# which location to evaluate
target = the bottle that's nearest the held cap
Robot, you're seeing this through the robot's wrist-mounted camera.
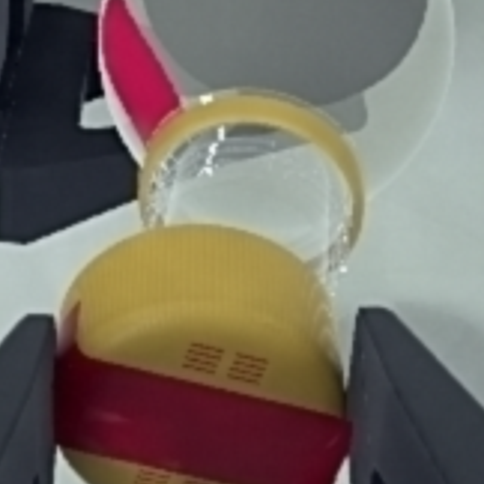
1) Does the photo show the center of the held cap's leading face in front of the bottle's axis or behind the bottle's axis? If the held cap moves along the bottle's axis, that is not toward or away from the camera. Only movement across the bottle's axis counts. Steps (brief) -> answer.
Leading end at (196, 336), bottle at (241, 263)
Gap along the axis ≈ 23.4 mm
Pushed straight on, it lands at (222, 206)
Its miss has a component of 52.5 px toward the viewer
Scale that way ≈ 6.29 px/mm
Offset = 52.5 / 6.29 = 8.3 mm
Answer: In front
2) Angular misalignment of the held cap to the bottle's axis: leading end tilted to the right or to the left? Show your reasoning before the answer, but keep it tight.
Leading end at (196, 336)
10 mm back along its center line: (197, 405)
If it were straight, that would be at (182, 405)
The difference has a component of 14.3 px to the right
At about 10.13 px/mm, that's 14.3 / 10.13 = 1.4 mm
Its back end leans asin(1.4 / 10) = 8° that way, so its leading end points to the left
Answer: Left
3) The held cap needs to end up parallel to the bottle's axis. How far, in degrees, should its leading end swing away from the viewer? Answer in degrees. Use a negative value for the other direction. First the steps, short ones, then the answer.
Leading end at (196, 336)
10 mm back along its center line: (197, 405)
If it were straight, that would be at (182, 405)
The difference has a component of 2.1 px toward the viewer
At about 7.23 px/mm, that's 2.1 / 7.23 = 0.3 mm
Its back end leans asin(0.3 / 10) = 2° that way, so its leading end points away from the viewer
Answer: -2
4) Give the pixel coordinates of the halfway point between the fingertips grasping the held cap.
(202, 360)
